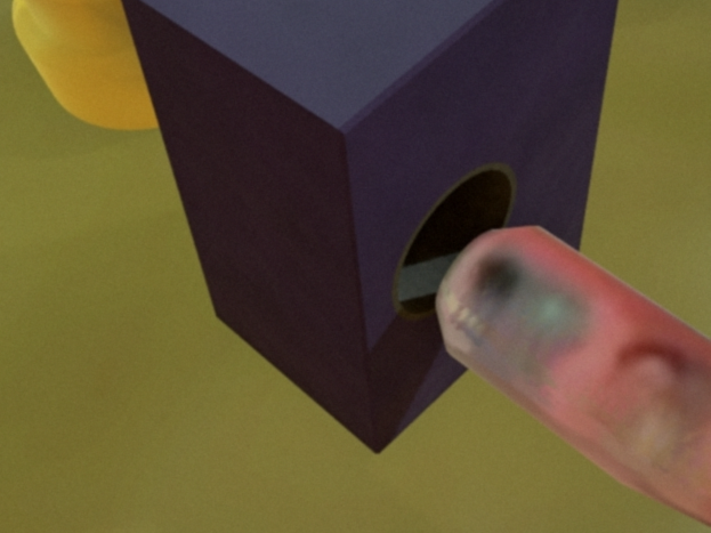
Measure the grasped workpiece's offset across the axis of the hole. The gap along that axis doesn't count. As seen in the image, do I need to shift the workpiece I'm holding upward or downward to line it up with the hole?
upward
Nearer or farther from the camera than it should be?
farther
